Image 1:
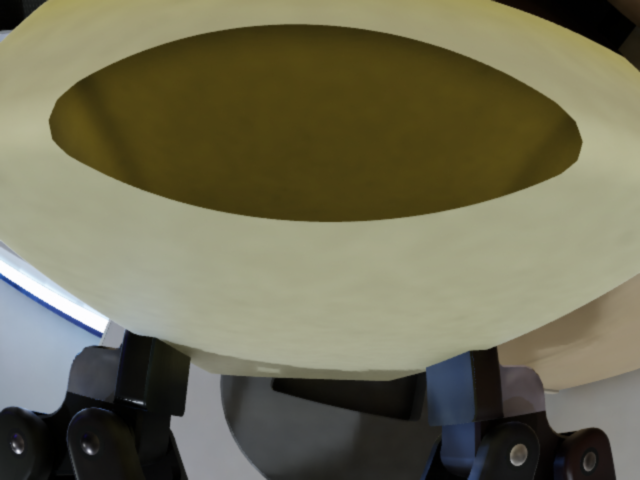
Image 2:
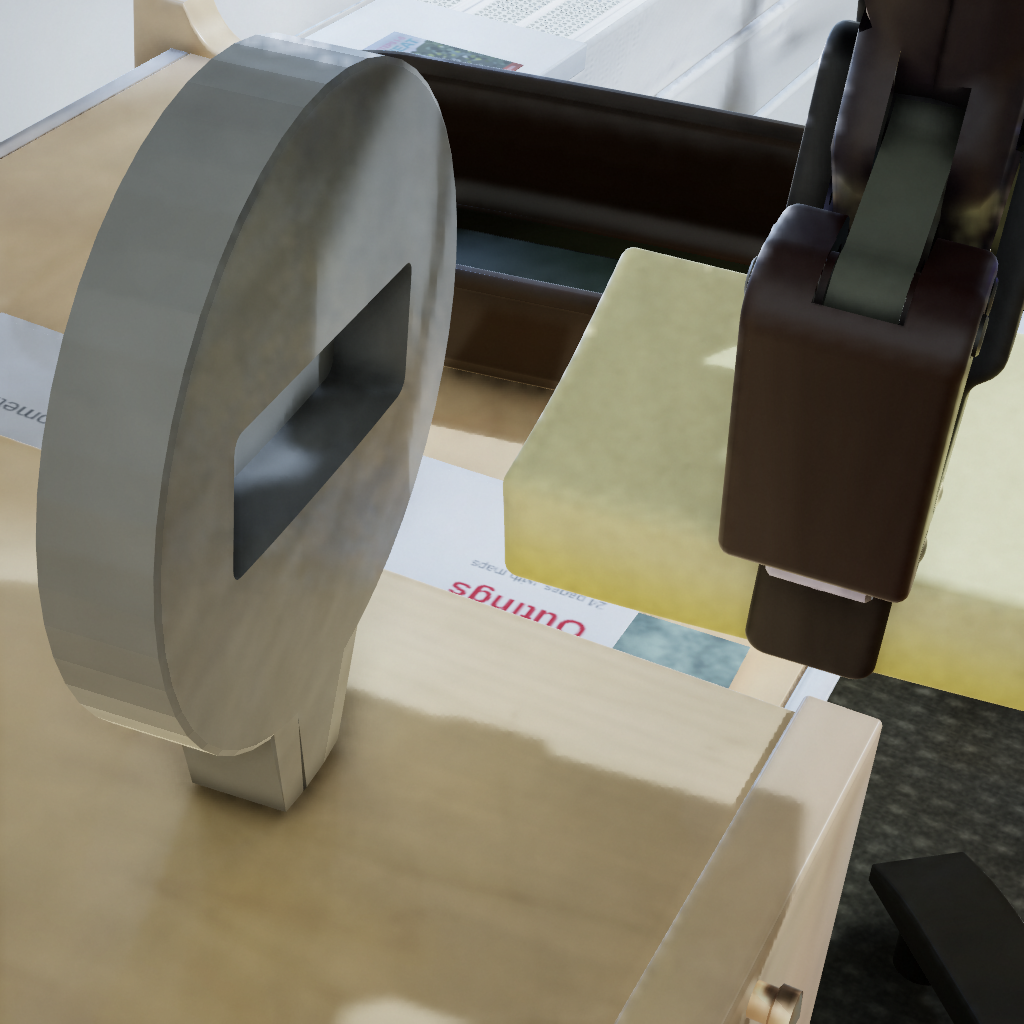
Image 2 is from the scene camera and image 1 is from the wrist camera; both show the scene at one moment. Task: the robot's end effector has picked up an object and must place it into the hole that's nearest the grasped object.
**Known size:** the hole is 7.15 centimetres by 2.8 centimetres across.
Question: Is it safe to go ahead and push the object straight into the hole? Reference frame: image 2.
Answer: No. Turn the object 13.0° clockwise, as seen from its back end. Move the object 12.1 mm down in the image and 23.0 mm toward the camera. Then push it straight in.
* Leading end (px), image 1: (301, 348)
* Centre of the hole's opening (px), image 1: (353, 379)
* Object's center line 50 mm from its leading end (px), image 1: (306, 308)
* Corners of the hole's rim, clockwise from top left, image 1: (285, 332), (429, 366), (419, 422), (268, 389)
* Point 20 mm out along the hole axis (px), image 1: (361, 374)
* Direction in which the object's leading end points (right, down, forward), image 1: [-0.08, 0.48, 0.87]
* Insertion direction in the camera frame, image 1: [-0.08, 0.50, 0.86]
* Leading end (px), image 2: (563, 402)
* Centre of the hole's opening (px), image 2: (328, 413)
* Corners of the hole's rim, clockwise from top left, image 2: (412, 257), (404, 391), (233, 589), (234, 440)
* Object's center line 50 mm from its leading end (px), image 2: (839, 467)
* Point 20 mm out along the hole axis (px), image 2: (436, 442)
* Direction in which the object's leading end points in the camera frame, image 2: [-0.94, -0.24, 0.26]
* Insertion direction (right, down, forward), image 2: [-0.94, -0.25, 0.25]
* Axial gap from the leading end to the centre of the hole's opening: 33.8 mm
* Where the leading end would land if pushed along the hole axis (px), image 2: (387, 357)
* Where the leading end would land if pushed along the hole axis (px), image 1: (299, 362)
